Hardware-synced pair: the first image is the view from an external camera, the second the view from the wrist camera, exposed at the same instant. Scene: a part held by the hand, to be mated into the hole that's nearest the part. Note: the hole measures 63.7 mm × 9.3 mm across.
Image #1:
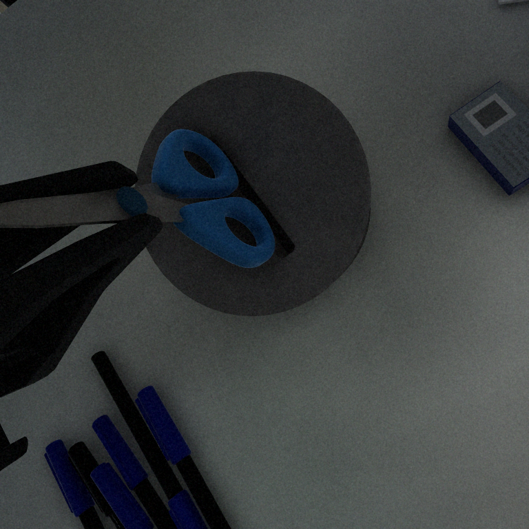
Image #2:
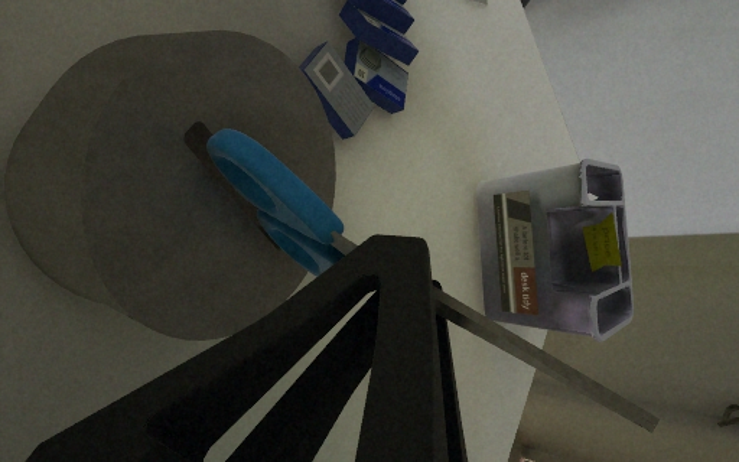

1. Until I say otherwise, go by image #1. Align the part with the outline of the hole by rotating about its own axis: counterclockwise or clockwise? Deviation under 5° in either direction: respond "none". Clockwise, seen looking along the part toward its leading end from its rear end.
none
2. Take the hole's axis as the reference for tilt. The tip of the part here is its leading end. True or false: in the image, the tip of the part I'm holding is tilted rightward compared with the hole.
True
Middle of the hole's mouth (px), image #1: [246, 197]
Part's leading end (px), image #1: [244, 196]
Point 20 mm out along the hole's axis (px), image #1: [235, 194]
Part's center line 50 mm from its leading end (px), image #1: [176, 201]
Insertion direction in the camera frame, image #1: [0.18, -0.10, 0.98]
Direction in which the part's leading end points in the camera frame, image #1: [0.42, -0.18, 0.89]
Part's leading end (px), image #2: [250, 195]
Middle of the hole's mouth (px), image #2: [245, 194]
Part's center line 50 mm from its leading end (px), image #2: [336, 243]
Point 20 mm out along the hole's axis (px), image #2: [285, 203]
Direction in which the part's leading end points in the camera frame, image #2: [-0.67, -0.33, 0.67]
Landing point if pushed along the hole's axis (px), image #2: [244, 193]
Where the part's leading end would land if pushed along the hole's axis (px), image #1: [245, 196]
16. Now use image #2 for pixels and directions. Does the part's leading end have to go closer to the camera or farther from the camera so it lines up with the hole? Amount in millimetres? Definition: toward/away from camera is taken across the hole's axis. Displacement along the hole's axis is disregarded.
Farther, 0.4 mm
